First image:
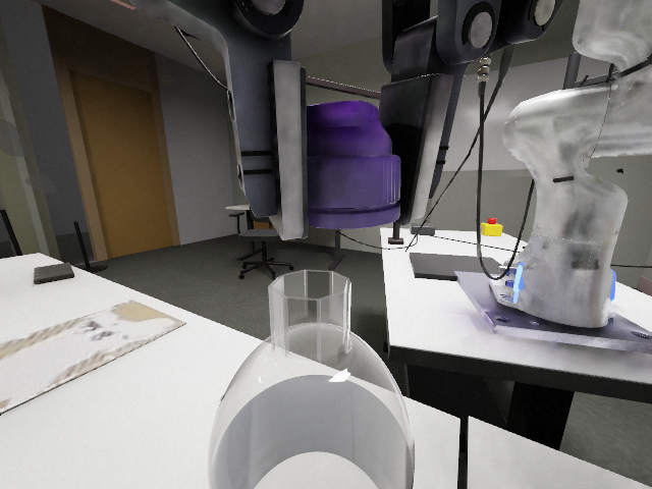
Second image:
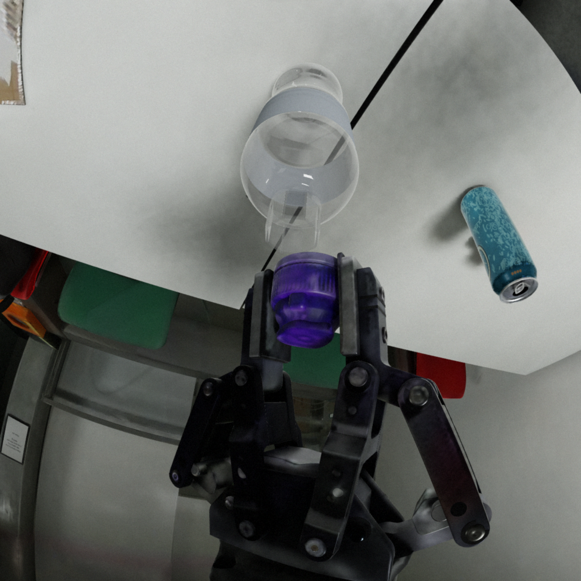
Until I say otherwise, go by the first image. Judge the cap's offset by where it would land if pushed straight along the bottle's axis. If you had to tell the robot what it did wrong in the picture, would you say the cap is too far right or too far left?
I'd say it's too far right.

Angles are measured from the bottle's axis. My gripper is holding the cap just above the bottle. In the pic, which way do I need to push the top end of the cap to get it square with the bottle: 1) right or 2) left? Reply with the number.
1

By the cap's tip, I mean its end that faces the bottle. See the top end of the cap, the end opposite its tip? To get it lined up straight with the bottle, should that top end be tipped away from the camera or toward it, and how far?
Away from the camera, 5 degrees.

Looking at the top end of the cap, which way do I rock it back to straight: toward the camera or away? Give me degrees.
Away from the camera, 5°
